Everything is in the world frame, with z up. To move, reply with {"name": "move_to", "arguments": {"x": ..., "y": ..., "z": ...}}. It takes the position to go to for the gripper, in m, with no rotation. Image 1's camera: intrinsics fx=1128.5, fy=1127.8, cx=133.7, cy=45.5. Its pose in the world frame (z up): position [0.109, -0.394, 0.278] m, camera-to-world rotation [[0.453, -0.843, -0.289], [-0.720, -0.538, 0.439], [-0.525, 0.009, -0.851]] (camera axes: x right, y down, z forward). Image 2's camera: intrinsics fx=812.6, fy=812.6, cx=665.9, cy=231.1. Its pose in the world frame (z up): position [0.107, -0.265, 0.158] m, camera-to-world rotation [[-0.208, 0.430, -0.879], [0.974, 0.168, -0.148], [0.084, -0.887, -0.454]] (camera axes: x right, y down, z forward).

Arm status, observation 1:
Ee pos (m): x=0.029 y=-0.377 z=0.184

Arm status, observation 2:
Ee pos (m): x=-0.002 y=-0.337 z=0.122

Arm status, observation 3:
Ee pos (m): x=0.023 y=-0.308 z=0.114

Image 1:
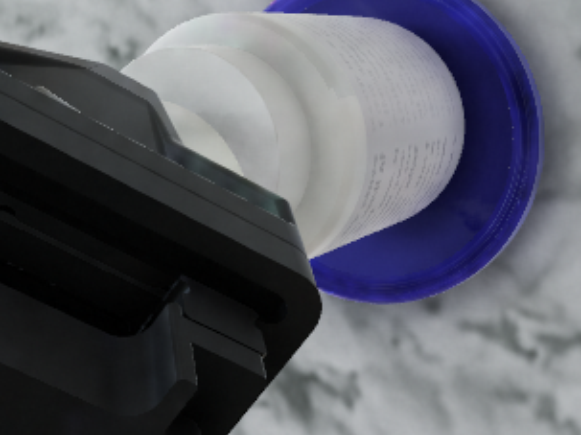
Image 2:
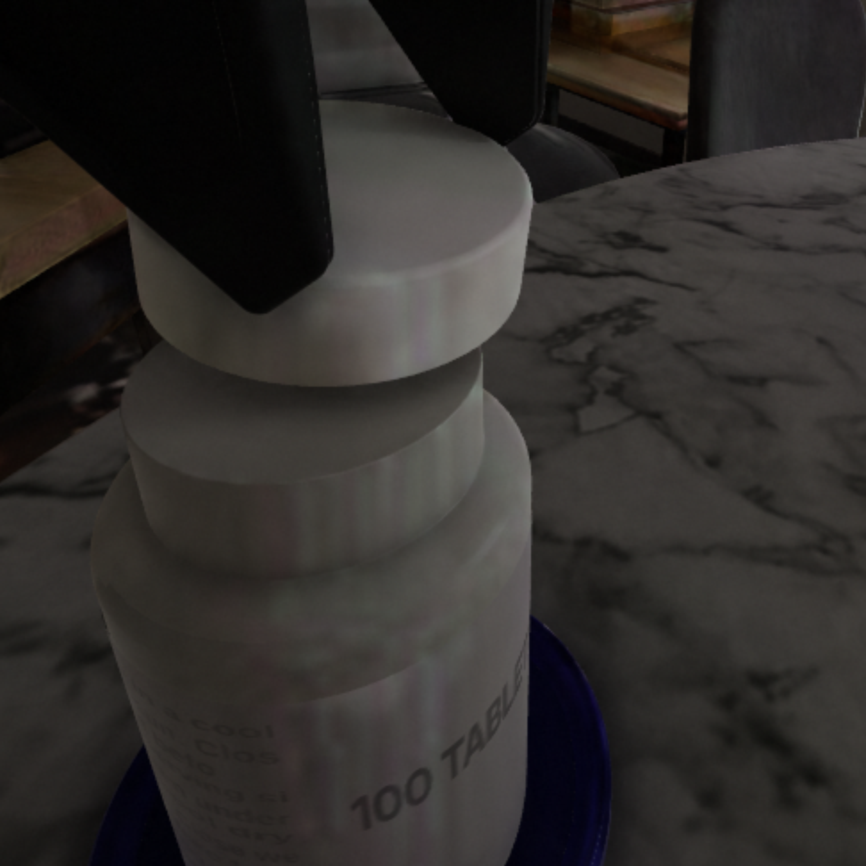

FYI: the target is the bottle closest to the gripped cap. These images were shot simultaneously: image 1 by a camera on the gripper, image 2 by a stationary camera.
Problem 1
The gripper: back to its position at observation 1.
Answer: {"name": "move_to", "arguments": {"x": 0.029, "y": -0.377, "z": 0.184}}
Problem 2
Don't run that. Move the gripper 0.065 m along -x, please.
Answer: {"name": "move_to", "arguments": {"x": -0.042, "y": -0.308, "z": 0.114}}
